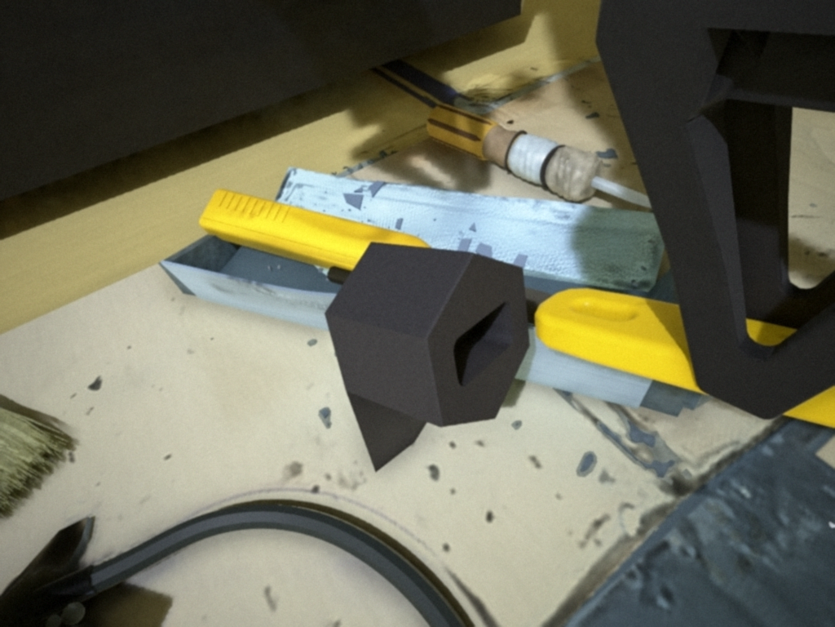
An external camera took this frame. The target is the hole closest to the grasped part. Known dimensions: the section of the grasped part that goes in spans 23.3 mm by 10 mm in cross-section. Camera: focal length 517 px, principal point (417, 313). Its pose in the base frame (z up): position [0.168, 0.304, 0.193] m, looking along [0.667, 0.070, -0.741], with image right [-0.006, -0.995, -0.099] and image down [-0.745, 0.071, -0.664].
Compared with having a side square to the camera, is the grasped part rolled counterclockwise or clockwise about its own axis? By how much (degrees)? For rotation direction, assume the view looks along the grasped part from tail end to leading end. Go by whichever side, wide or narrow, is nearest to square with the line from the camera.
Counterclockwise, 32°
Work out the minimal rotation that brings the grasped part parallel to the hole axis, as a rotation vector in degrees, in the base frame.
[2, 1, 6]
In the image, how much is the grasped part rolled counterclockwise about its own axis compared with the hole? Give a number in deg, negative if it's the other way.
0
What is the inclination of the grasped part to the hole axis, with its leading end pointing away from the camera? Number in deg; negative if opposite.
5
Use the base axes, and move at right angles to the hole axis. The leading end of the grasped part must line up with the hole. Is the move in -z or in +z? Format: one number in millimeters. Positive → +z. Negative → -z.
2.1
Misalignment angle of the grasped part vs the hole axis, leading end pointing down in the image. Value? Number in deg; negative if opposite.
-3
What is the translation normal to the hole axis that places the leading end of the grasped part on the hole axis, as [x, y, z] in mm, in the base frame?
[-14.5, 11.1, 2.1]
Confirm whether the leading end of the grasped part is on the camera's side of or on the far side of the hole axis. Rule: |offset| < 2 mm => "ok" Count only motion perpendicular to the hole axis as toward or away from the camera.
Far side
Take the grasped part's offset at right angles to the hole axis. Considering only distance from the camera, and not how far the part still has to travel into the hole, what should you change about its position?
Move it closer to the camera
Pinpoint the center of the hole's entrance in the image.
(485, 342)
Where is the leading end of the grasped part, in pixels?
(546, 311)
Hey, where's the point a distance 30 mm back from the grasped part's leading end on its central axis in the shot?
(649, 336)
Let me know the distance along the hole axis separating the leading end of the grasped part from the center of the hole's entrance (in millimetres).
9.5 mm
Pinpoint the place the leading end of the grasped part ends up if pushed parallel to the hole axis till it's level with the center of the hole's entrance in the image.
(518, 306)
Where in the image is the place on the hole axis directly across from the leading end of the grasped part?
(515, 349)
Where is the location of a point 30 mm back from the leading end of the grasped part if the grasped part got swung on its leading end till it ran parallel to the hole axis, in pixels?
(655, 330)
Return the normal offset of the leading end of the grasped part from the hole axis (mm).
18.4 mm
